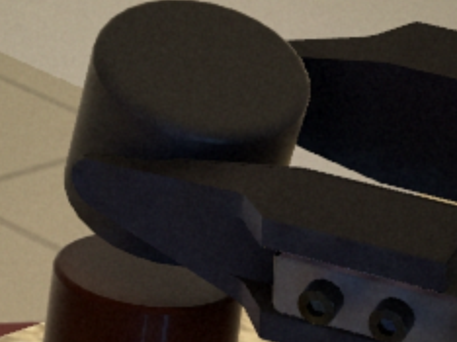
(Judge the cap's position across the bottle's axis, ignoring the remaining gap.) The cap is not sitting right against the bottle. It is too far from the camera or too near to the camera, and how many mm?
Too far from the camera, by 3.8 mm.
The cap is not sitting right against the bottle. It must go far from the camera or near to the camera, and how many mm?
Near to the camera, by 3.8 mm.
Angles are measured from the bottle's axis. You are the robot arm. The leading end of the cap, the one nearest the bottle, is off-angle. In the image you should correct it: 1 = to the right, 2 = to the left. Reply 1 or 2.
1
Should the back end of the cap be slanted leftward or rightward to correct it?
It should be slanted leftward.
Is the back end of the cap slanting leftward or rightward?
It slants rightward.
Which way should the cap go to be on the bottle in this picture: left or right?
left
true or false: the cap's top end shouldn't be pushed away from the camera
false
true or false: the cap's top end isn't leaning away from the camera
true
